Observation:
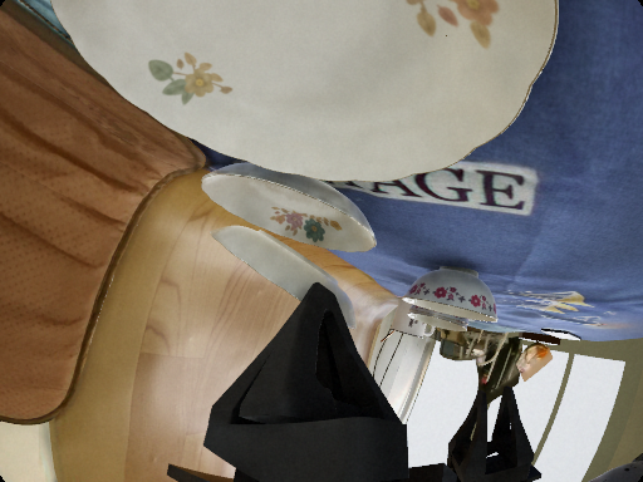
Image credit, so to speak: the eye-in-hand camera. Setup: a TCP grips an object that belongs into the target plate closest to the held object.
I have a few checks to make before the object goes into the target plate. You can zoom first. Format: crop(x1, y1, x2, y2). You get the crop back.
crop(190, 50, 570, 430)
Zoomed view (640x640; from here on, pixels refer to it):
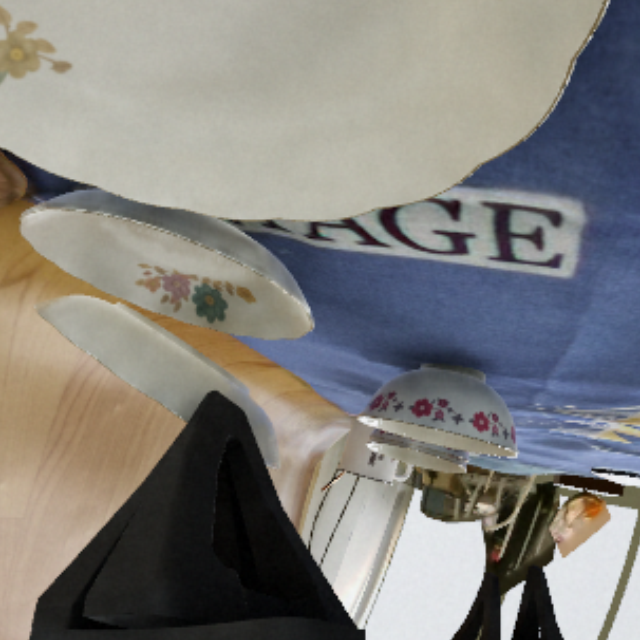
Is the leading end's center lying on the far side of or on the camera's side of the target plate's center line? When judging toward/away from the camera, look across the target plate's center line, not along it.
far side
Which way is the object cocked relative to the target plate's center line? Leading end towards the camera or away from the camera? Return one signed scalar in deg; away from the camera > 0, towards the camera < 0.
-4
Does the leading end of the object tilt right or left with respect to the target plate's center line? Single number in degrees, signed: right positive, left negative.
+15
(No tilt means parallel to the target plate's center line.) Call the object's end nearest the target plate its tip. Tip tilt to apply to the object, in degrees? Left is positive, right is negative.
+15°
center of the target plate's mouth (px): [162, 285]
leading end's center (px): [183, 347]
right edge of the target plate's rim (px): [299, 334]
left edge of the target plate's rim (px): [27, 237]
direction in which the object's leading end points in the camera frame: [0.54, -0.82, 0.15]
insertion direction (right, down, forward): [0.31, -0.93, 0.20]
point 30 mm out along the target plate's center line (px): [134, 362]
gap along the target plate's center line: 17 mm
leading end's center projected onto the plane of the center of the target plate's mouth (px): [197, 307]
